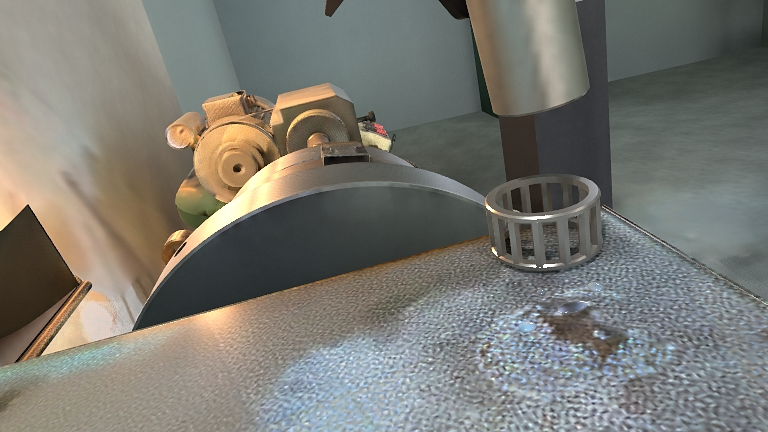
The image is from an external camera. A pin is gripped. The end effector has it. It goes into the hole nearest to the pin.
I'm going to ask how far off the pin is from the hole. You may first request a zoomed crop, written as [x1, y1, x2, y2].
[320, 0, 640, 320]
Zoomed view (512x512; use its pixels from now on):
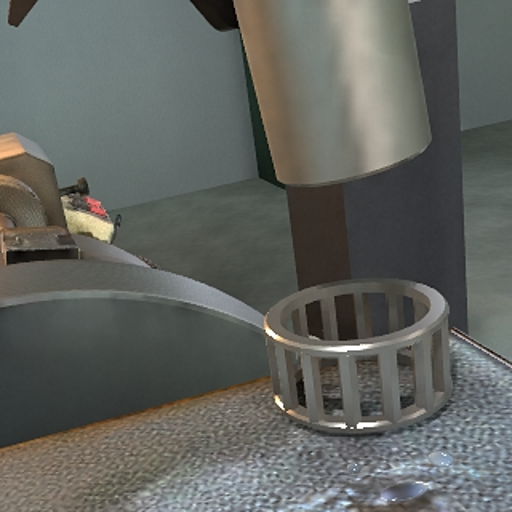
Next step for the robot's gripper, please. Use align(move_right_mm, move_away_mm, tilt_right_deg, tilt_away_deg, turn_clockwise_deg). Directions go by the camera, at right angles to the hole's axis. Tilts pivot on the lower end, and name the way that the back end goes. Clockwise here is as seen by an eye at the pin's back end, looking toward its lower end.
align(-1.8, -1.9, 6, 1, 0)
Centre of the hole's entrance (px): (352, 309)
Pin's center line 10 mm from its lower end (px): (336, 85)
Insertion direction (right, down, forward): [0.21, 0.90, 0.38]
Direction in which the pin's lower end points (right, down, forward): [0.31, 0.88, 0.36]
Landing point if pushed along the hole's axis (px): (365, 303)
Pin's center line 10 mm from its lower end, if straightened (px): (345, 83)
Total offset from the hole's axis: 2.6 mm
